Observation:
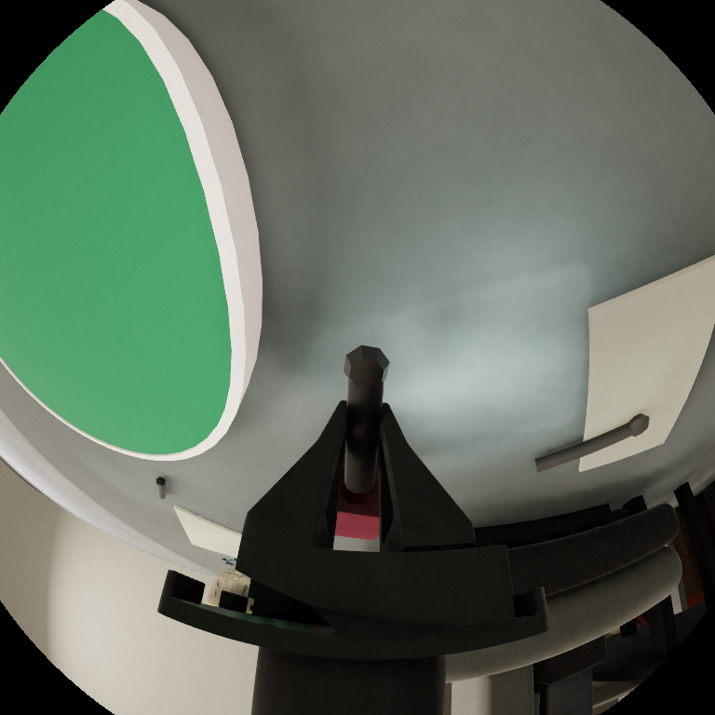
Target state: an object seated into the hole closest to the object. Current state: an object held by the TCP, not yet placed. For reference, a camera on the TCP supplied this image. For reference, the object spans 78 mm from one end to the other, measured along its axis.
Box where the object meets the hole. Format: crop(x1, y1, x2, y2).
crop(290, 370, 440, 520)
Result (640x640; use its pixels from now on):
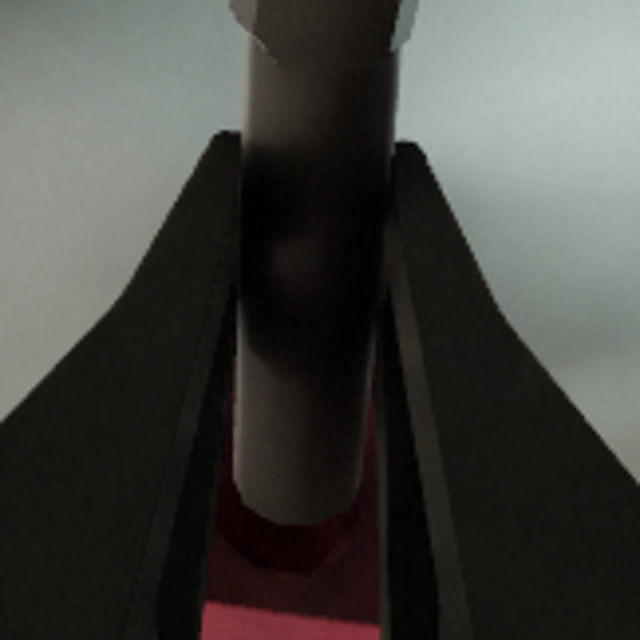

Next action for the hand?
Tilt the object's rear end 12 degrees right and 20 degrees down in the image, pivoting on its leading end. Then push it straight in.

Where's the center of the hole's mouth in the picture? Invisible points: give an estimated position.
[286, 504]

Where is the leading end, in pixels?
[297, 481]

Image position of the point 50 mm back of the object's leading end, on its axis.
[322, 147]

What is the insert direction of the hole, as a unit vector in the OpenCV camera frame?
[-0.27, 0.72, 0.64]

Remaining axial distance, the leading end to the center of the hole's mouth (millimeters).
8.4 mm

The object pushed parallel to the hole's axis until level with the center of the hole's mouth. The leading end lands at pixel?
[279, 506]

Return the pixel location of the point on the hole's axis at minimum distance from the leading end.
[304, 479]
